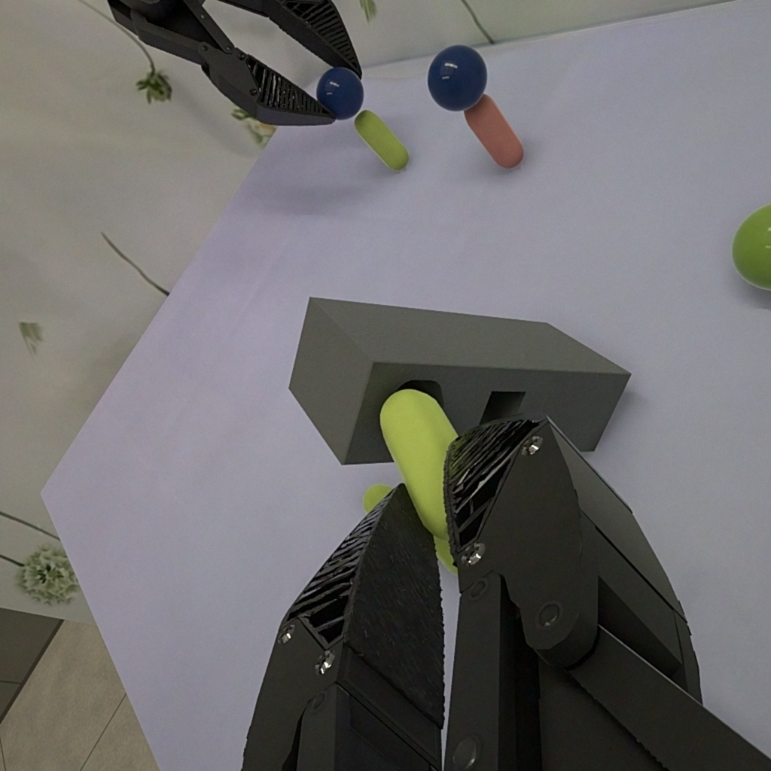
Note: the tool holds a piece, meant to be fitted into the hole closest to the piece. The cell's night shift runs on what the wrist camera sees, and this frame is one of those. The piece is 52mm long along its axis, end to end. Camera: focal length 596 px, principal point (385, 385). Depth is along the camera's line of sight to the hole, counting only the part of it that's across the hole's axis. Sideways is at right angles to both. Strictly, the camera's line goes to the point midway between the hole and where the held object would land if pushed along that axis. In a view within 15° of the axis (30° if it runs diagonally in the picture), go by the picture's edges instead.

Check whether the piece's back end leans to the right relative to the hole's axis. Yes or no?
No
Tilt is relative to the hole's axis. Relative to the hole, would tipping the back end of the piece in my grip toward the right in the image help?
Yes
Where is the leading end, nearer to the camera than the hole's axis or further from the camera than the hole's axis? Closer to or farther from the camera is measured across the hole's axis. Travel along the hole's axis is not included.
Nearer
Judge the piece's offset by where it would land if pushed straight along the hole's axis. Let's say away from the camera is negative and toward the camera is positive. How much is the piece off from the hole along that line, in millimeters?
+8.4 mm
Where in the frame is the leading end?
(402, 405)
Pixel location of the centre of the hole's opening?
(412, 411)
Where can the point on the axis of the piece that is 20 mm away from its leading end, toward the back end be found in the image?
(423, 445)
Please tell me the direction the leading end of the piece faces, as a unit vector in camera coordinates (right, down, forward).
[-0.29, -0.58, 0.76]
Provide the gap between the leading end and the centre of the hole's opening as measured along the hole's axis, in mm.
3.1
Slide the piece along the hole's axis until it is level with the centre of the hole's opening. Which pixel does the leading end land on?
(398, 400)
